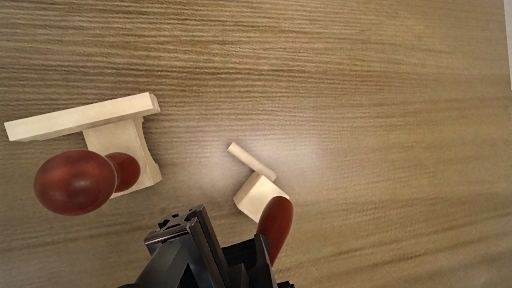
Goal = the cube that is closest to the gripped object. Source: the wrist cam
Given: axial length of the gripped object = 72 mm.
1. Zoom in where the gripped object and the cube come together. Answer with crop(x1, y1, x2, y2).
crop(190, 138, 340, 288)
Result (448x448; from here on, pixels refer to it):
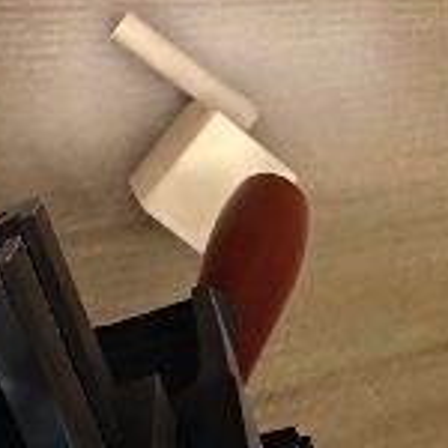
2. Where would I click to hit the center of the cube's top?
(223, 192)
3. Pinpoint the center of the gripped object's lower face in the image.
(270, 206)
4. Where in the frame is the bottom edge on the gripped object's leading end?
(273, 240)
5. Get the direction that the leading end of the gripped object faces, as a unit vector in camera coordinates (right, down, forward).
[0.30, -0.27, 0.92]
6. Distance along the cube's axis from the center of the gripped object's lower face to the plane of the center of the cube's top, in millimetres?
19.4 mm
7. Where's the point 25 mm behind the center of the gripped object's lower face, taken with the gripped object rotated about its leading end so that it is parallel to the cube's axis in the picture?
(317, 241)
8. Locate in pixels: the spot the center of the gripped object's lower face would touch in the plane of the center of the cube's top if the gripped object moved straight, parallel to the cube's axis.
(244, 185)
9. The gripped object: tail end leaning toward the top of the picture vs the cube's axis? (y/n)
No
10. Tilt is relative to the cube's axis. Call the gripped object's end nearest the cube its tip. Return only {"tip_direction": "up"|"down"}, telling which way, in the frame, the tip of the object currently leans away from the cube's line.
{"tip_direction": "up"}
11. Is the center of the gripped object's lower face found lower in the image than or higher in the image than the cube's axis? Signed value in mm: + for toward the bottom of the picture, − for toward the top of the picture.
-1.4
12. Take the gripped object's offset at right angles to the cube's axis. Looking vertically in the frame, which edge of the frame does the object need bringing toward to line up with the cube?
The bottom edge
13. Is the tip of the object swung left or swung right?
It's swung right.
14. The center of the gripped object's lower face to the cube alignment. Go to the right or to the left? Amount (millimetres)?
Left, 5.4 mm
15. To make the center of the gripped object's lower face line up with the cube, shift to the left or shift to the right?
Left
